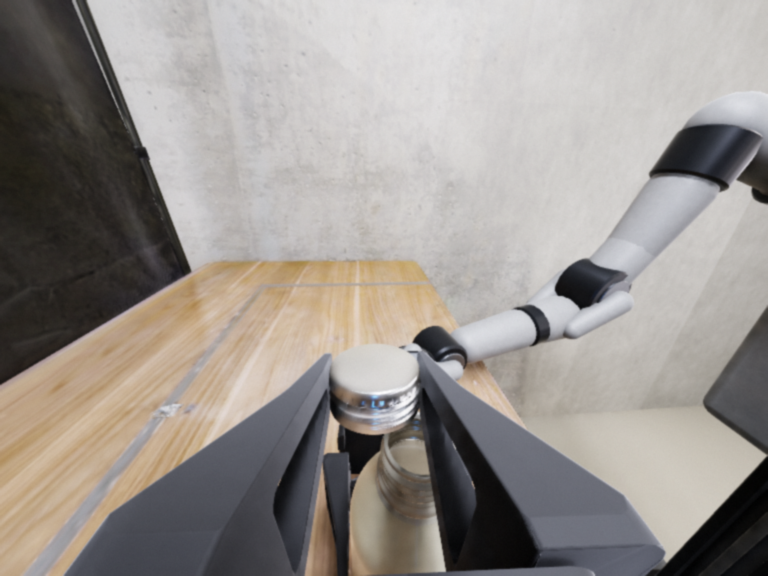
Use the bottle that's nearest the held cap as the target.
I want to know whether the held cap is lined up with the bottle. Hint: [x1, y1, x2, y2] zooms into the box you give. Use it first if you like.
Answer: [190, 260, 480, 550]
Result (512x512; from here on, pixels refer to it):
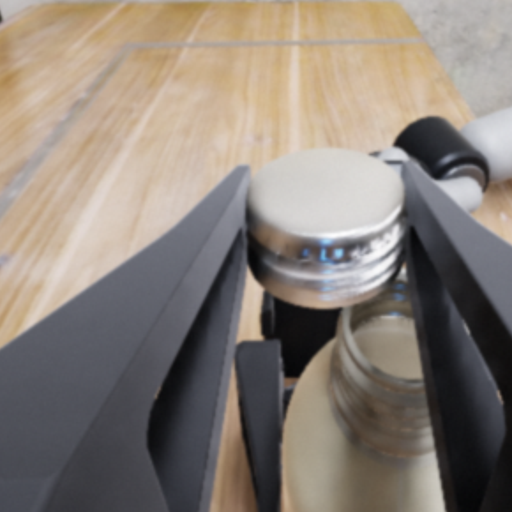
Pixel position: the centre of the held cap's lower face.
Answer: (326, 244)
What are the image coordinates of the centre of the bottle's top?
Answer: (404, 318)
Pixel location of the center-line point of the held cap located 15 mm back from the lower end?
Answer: (326, 191)
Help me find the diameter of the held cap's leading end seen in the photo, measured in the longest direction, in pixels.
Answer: 159 px
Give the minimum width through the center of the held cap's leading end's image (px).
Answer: 110 px
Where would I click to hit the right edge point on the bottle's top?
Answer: (469, 326)
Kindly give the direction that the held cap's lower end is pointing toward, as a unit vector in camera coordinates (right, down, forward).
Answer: [-0.01, 0.96, 0.27]
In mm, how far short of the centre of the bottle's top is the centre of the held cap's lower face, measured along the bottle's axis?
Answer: 22.4 mm
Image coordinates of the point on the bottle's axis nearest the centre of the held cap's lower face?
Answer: (411, 255)
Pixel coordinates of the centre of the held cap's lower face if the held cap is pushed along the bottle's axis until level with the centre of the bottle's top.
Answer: (325, 307)
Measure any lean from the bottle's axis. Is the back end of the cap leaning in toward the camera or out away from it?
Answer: away
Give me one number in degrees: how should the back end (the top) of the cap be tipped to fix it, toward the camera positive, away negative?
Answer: +8°
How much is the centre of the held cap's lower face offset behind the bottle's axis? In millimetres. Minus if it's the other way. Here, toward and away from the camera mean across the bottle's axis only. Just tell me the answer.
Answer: 0.7
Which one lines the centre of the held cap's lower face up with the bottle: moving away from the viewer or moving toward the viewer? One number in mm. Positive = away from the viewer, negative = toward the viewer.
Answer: -0.7
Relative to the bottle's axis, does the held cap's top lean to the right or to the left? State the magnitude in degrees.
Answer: Left, 2 degrees
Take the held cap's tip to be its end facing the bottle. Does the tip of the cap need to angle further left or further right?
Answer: Further left
